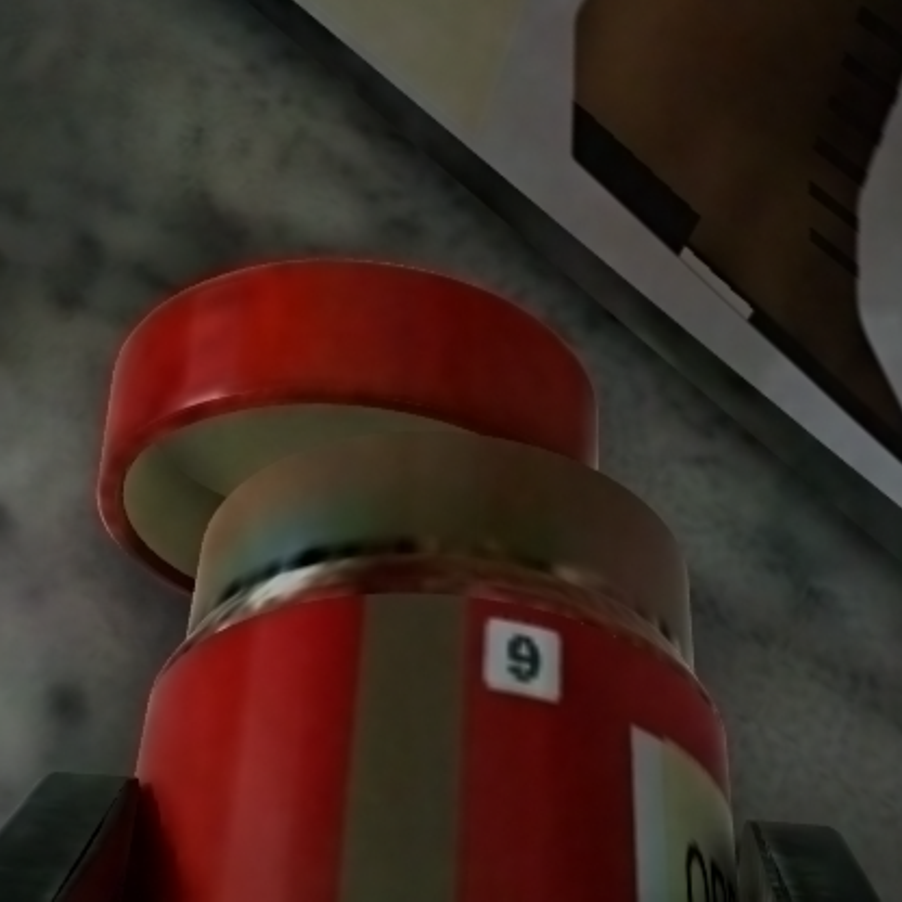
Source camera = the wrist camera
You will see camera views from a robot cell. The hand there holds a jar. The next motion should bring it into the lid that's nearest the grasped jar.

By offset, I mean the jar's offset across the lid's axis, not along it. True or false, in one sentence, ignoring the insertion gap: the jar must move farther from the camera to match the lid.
True, it must move farther from the camera.
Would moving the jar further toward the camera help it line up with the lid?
No
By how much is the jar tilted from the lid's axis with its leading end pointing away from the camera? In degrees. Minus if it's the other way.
7
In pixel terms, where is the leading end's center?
(442, 584)
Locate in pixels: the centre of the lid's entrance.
(345, 528)
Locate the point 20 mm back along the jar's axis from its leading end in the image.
(430, 813)
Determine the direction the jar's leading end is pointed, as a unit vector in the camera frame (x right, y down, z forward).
[0.06, -0.69, 0.72]
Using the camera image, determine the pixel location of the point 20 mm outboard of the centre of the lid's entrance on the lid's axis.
(327, 754)
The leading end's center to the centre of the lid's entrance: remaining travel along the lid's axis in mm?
6 mm
